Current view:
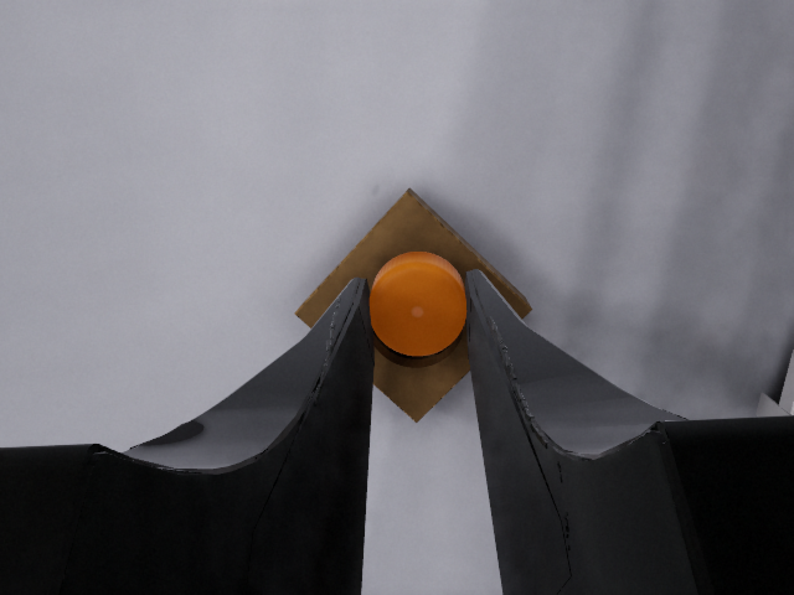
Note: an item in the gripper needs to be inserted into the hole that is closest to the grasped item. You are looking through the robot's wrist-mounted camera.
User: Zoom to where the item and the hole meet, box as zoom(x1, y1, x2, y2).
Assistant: zoom(270, 120, 520, 370)
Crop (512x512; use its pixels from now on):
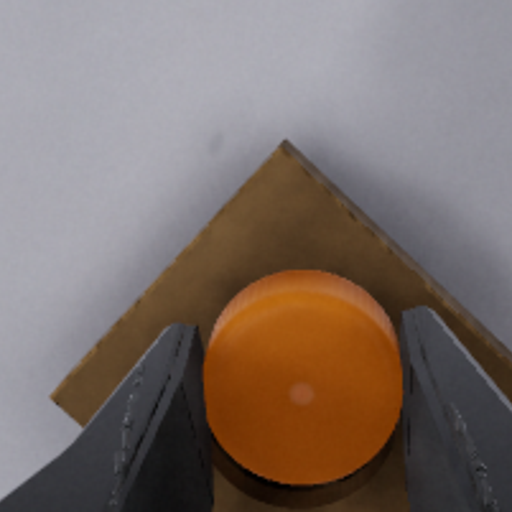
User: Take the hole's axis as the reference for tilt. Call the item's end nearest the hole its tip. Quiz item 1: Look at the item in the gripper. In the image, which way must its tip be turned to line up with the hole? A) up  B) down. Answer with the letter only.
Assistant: B
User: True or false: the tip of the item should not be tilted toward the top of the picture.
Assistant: True
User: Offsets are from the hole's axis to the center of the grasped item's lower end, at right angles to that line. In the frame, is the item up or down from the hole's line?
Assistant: It's up from the line in the frame.
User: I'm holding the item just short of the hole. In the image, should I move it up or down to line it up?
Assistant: down
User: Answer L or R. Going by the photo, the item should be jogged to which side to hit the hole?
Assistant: L
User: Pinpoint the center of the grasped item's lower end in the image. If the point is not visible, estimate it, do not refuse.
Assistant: x=303, y=363
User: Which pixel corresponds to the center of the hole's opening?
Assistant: x=297, y=411
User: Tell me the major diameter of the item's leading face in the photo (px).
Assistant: 193 px
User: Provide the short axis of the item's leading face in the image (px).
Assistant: 184 px
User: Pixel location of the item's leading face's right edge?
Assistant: x=400, y=364
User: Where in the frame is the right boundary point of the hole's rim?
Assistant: x=399, y=413
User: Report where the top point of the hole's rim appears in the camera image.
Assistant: x=298, y=311
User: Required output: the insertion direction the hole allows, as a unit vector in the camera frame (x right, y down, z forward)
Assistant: [0.05, -0.22, 0.98]
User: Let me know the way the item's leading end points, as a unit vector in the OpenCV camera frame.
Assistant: [0.05, -0.28, 0.96]
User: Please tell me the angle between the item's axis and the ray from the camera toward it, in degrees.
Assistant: 16°
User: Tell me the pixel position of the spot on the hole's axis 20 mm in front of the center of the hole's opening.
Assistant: x=292, y=461
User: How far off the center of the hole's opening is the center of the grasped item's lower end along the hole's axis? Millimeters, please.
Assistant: Can't tell exactly when looking along the axis: about 0 to 16 mm. A look from the side would settle it.
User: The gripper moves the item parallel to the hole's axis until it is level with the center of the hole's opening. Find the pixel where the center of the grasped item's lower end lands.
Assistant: x=304, y=354
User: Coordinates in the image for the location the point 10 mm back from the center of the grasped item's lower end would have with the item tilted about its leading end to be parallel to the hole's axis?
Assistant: x=301, y=384
